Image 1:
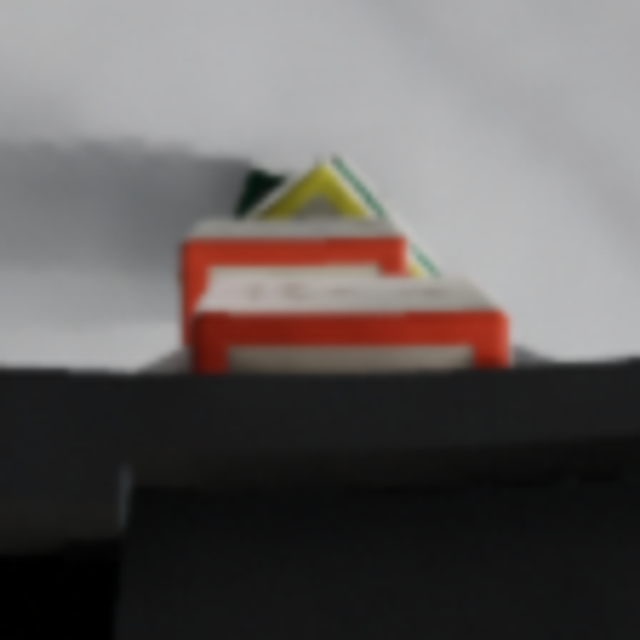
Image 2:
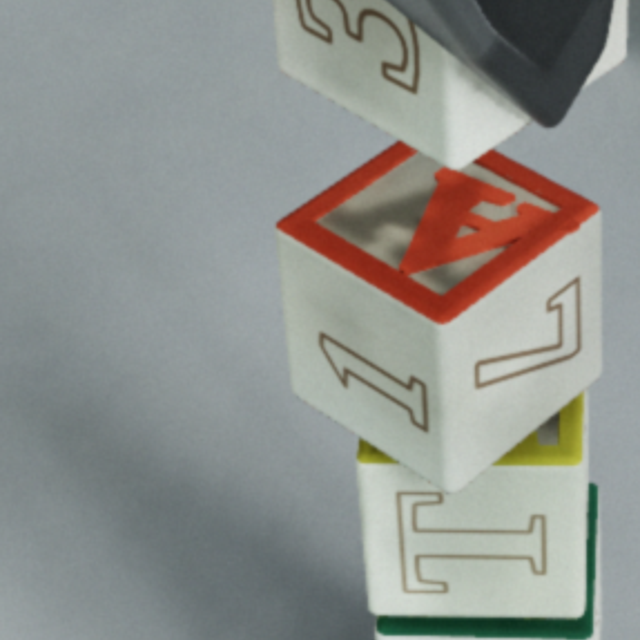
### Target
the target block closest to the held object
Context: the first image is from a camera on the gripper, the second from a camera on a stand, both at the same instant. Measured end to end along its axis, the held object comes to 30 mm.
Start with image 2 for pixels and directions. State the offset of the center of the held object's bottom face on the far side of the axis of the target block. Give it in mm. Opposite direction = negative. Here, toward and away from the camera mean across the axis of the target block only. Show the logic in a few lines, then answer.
Leading end at x=452, y=67, target block at x=438, y=213
Gap along the axis ≈ 26.3 mm
Pushed straight on, it lands at x=461, y=238
Its miss has a component of 26.8 px toward the camera
Scale that way ≈ 5.05 px/mm
Offset = 26.8 / 5.05 = 5.3 mm
=> -5.3
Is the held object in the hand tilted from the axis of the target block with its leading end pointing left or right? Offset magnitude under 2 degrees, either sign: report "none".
none
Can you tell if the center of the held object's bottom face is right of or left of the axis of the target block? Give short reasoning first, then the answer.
Leading end at x=452, y=67, target block at x=438, y=213
Gap along the axis ≈ 26.3 mm
Pushed straight on, it lands at x=461, y=238
Its miss has a component of 21.8 px right
Scale that way ≈ 7.93 px/mm
Offset = 21.8 / 7.93 = 2.7 mm
=> right
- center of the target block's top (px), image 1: x=296, y=347
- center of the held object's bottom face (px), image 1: x=342, y=400
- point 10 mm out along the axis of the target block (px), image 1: x=294, y=361
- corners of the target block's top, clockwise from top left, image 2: x=268, y=221, x=434, y=112, x=607, y=204, x=442, y=326
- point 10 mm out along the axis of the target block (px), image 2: x=434, y=150
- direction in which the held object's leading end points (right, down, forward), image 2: [0.02, 0.81, 0.58]
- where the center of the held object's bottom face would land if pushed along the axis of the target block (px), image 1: x=340, y=359
